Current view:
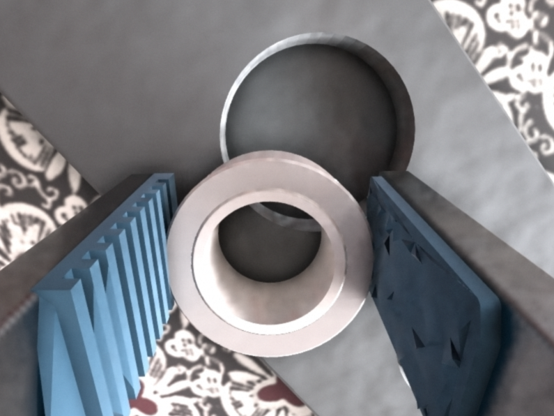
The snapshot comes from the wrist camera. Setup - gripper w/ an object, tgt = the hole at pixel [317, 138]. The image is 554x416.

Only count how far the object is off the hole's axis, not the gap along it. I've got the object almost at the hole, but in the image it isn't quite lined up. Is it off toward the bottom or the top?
bottom
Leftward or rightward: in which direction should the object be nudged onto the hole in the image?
Rightward
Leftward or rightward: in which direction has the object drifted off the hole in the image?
Leftward
